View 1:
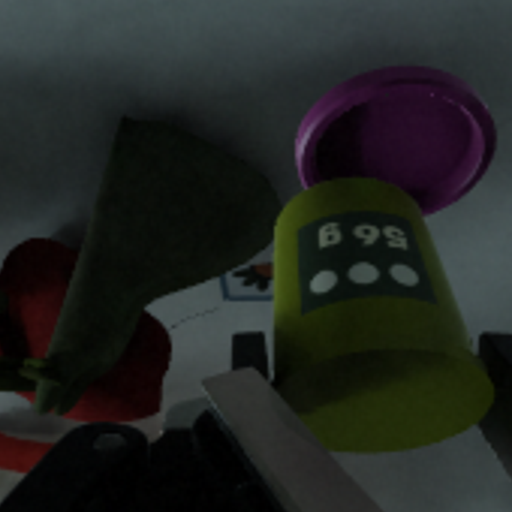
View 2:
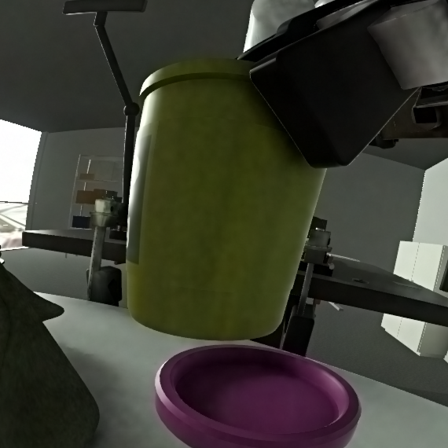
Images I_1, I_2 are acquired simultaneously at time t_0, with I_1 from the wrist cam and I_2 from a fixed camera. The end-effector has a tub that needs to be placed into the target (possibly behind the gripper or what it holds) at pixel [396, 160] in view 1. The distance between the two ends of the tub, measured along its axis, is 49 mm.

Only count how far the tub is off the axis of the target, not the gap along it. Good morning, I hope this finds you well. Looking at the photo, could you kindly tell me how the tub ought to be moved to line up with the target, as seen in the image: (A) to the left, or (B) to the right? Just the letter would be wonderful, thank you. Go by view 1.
B
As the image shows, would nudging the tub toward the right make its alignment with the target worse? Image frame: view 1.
No
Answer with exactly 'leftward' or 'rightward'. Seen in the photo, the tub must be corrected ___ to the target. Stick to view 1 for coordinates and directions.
rightward
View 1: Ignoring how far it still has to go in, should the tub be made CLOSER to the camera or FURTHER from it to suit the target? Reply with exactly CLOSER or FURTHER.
CLOSER
